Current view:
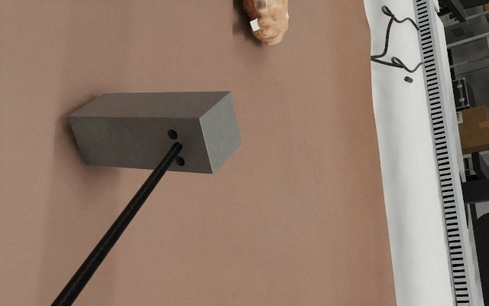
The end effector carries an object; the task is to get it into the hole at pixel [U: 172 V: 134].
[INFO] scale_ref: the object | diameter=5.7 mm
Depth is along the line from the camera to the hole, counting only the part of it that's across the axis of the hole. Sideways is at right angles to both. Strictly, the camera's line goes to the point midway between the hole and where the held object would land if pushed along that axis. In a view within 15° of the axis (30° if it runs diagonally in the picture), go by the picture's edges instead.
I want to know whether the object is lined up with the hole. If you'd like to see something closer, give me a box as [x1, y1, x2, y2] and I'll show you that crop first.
[130, 100, 230, 200]
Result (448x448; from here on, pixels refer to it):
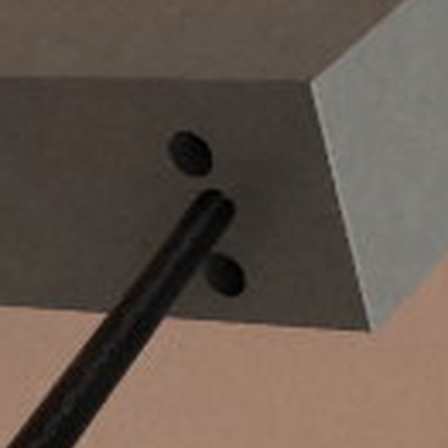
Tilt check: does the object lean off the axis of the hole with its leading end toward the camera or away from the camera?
Away
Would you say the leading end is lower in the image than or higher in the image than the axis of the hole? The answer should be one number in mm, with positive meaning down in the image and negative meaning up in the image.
7.5
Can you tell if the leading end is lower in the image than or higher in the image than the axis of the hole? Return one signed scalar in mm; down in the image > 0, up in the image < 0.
7.5
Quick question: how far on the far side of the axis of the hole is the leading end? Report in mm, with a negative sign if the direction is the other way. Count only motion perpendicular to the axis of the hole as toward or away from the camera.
-1.4
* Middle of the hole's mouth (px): [190, 154]
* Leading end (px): [214, 208]
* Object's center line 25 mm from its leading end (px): [156, 288]
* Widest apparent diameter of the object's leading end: 44 px
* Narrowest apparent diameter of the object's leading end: 38 px
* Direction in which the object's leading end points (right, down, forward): [0.16, -0.40, 0.90]
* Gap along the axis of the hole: 4.9 mm
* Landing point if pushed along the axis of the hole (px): [233, 191]
